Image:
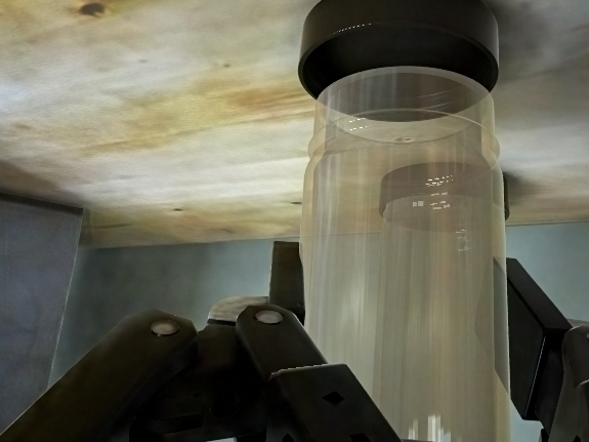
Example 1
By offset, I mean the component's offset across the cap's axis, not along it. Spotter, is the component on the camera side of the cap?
No

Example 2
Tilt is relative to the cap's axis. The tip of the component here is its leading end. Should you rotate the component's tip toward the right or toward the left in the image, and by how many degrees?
Toward the right, 2°

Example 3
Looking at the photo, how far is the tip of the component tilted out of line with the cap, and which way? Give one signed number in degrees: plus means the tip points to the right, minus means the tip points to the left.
-2°

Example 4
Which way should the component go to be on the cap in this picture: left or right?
left
